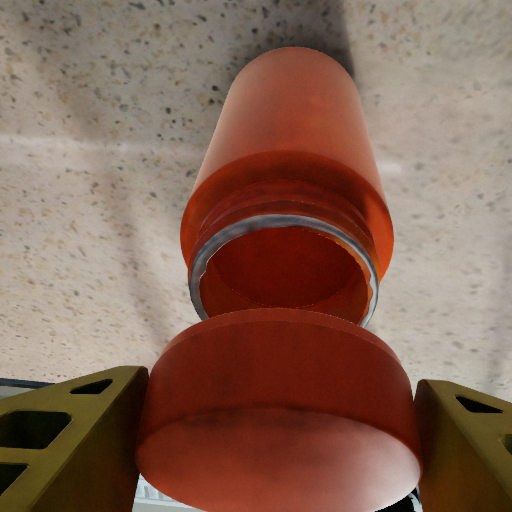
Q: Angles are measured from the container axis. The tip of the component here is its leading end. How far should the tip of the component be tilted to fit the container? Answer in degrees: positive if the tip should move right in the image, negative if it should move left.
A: +2°

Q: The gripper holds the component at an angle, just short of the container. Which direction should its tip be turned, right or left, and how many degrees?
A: Right, 2 degrees

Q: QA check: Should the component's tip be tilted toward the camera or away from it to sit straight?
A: The tip should be tilted 7° away from the camera.

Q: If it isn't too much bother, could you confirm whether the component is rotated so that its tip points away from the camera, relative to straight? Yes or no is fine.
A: No

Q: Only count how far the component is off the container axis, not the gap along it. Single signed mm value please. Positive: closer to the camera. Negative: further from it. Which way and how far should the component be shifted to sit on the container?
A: 10.0
